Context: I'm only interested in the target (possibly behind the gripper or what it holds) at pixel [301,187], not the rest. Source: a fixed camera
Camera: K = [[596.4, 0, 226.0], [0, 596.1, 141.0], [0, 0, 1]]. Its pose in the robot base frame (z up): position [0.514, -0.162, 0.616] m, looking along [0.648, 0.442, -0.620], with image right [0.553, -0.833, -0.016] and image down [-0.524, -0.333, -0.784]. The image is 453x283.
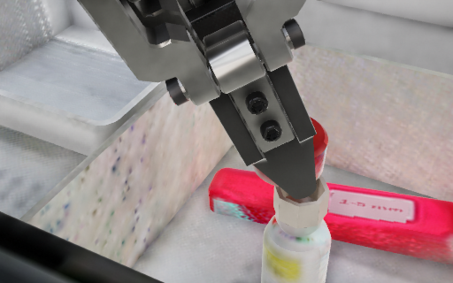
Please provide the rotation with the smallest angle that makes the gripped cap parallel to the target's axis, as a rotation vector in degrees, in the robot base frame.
[-3, 3, 0]

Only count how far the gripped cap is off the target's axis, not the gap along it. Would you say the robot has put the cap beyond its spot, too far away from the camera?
Yes

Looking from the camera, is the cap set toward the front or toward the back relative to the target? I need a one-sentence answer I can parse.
It is set toward the back.

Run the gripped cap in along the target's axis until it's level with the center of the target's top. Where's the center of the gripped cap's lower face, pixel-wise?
(286, 180)

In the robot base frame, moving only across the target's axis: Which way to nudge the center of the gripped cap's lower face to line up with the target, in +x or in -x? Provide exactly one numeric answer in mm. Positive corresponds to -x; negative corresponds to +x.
0.5

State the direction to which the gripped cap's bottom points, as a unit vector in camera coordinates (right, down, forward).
[0.00, 0.74, 0.68]

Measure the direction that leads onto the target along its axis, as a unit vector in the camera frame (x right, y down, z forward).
[0.02, 0.78, 0.62]

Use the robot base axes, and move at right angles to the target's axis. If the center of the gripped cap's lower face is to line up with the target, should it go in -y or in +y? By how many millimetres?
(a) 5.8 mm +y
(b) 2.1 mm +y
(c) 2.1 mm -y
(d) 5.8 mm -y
d

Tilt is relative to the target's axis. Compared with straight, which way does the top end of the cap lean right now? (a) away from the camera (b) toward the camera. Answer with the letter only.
b

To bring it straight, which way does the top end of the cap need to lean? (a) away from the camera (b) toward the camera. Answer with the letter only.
a

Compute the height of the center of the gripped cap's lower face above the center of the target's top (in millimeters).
7.2

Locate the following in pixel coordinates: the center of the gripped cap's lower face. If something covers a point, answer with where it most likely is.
(287, 163)

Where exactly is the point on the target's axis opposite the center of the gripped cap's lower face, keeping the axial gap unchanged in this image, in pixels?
(303, 170)
